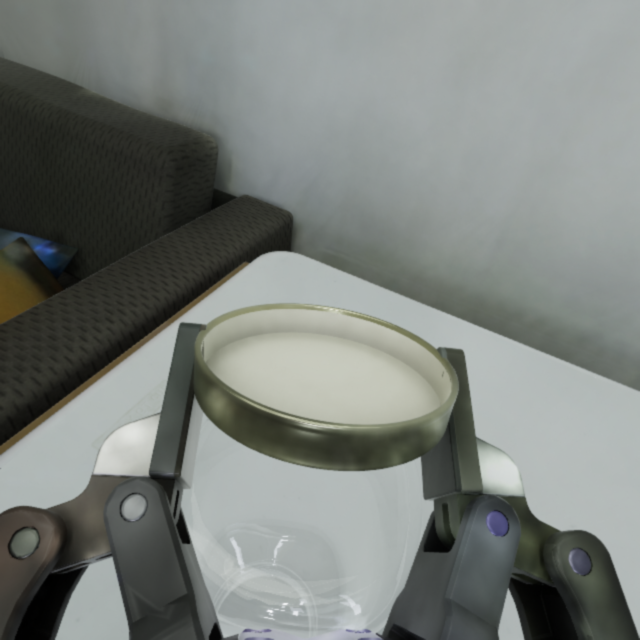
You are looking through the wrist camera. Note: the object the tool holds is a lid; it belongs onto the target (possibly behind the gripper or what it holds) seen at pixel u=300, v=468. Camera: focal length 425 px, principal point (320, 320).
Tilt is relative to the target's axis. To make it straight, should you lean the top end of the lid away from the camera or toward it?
toward
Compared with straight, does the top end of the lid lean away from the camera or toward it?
away
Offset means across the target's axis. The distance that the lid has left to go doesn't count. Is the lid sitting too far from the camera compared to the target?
Yes
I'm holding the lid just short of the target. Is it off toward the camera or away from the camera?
It's off away from the camera.
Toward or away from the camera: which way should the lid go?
Toward the camera
